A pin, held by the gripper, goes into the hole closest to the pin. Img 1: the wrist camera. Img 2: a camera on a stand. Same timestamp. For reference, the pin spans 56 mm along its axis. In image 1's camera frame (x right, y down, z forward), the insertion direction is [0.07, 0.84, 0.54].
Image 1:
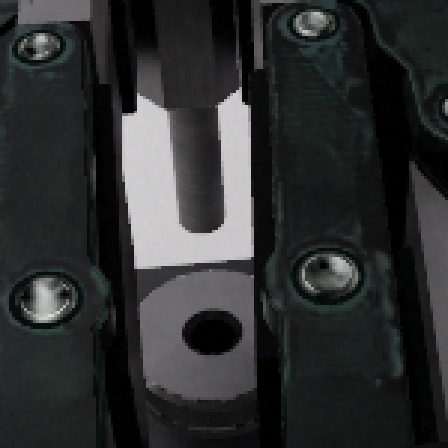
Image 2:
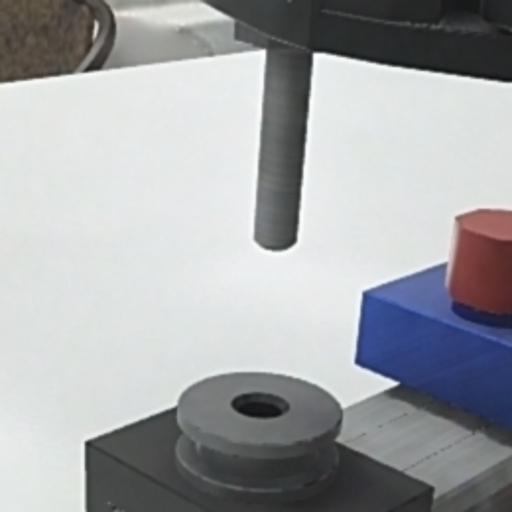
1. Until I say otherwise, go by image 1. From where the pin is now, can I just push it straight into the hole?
Yes. It's lined up and straight, so slide it straight in.
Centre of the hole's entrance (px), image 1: (212, 332)
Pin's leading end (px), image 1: (202, 221)
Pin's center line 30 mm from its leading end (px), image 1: (186, 41)
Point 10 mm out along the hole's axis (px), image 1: (208, 287)
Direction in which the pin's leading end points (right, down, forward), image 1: [0.07, 0.83, 0.55]
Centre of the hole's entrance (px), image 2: (260, 405)
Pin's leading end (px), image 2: (274, 246)
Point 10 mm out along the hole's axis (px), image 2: (264, 341)
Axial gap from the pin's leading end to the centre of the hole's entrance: 0.024 m
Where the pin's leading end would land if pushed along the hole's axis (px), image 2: (263, 406)
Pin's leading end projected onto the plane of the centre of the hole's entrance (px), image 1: (213, 334)
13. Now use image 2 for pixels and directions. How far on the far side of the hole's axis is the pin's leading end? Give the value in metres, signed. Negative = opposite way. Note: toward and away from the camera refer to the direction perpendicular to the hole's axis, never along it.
0.000
